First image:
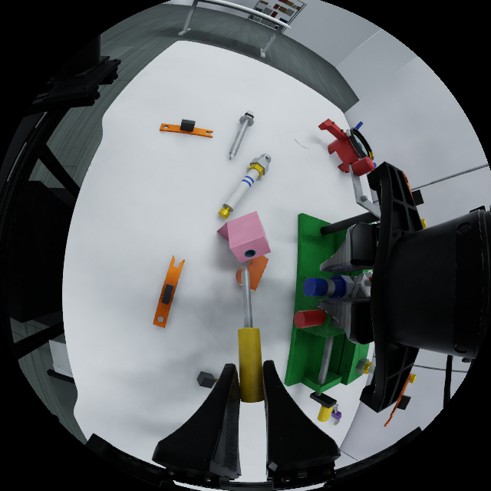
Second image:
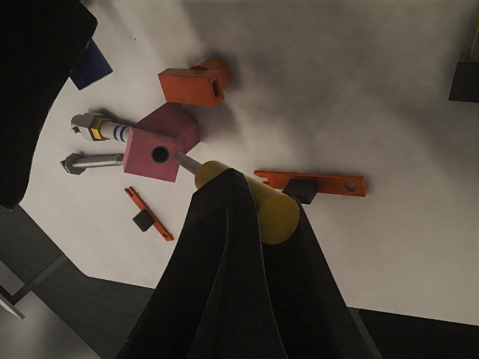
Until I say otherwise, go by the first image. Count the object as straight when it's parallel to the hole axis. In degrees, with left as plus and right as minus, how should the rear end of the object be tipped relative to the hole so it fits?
-6°
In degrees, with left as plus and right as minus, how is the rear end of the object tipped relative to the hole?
+6°
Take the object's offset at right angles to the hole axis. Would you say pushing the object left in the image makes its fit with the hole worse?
Yes
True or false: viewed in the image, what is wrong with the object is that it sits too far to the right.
False
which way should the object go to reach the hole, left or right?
right
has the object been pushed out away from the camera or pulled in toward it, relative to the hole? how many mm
pushed out away from the camera, 4.4 mm
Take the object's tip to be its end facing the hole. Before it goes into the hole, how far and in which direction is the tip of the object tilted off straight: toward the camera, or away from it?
3° toward the camera
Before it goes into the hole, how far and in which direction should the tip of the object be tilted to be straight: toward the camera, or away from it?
3° away from the camera
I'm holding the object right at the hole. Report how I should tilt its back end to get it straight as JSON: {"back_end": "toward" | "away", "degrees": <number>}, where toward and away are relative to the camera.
{"back_end": "toward", "degrees": 3}
